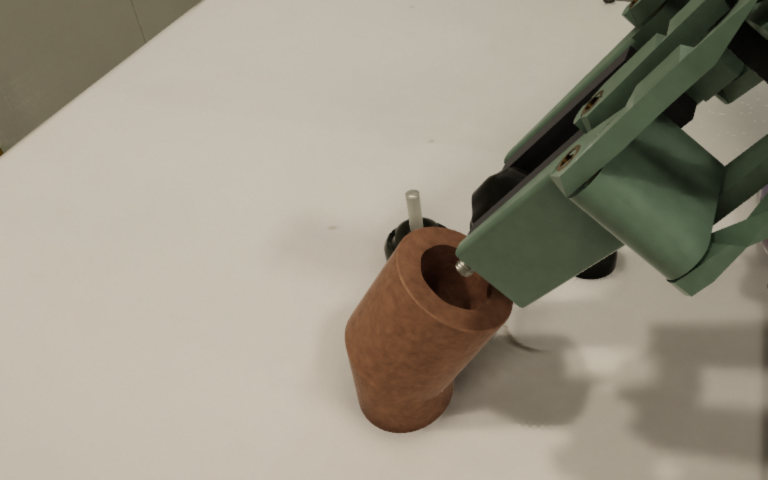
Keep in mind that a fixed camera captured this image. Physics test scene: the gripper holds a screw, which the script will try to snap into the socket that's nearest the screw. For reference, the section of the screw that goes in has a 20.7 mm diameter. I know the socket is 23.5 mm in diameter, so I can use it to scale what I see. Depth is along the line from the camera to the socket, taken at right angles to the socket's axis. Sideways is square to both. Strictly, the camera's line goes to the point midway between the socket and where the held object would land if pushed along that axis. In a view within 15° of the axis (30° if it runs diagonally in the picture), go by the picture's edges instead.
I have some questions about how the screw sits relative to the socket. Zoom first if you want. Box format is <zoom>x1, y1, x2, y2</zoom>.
<zoom>400, 210, 540, 350</zoom>
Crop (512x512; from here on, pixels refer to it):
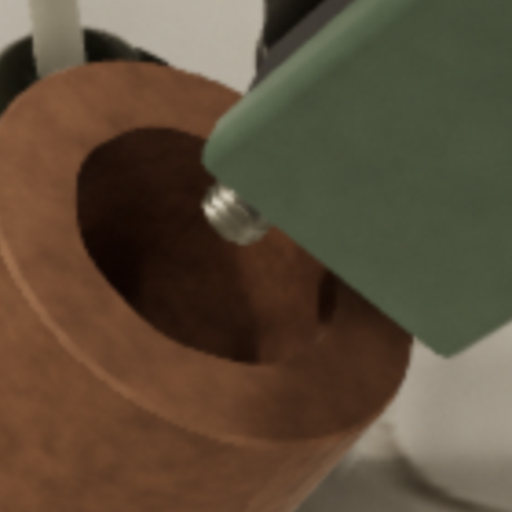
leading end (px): (234, 213)
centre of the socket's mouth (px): (207, 242)
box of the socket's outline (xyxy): [75, 126, 335, 364]
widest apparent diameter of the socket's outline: 296 px
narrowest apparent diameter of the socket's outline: 191 px
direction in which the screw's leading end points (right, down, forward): [-0.46, 0.51, 0.73]
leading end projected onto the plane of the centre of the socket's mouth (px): (210, 244)
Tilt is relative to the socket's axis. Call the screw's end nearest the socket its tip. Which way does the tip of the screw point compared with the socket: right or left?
Left
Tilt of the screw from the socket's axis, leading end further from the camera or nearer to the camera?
further
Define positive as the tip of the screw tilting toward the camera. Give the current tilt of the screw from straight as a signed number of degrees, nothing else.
-4.7
